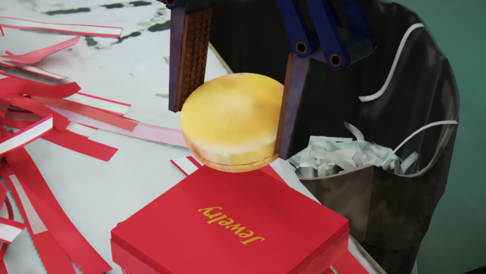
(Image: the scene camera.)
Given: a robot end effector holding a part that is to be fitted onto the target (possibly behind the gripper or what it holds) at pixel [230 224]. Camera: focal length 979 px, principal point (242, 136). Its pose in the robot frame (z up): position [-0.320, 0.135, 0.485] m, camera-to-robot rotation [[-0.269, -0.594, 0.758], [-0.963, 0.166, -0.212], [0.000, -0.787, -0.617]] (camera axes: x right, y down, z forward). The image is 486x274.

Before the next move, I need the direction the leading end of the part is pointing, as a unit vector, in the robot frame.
[0.09, -0.14, -0.99]
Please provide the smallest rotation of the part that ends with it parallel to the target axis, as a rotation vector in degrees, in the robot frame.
[8, 5, 0]
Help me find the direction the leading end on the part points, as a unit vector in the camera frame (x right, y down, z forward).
[0.11, 0.70, 0.71]
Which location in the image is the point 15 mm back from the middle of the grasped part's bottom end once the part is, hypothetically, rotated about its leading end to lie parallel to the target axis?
(240, 111)
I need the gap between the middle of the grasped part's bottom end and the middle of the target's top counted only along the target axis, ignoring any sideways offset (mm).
37.7 mm
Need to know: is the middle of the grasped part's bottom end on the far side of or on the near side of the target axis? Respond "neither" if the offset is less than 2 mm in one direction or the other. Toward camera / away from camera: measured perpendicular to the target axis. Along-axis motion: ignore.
far side
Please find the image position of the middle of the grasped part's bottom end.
(240, 134)
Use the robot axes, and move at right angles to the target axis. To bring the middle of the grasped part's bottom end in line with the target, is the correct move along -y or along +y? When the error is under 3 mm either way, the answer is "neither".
+y
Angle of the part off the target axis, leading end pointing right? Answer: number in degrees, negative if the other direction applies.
+6.4
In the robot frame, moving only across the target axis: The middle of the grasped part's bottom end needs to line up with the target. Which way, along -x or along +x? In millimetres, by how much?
-x, 26.2 mm
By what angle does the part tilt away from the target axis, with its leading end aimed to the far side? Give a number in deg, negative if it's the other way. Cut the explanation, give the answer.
+7.3
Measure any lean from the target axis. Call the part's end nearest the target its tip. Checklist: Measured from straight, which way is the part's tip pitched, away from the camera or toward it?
The tip is pitched 7.3° away from the camera.
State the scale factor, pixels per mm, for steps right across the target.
1.9
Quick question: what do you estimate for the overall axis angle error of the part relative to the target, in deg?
9.7°
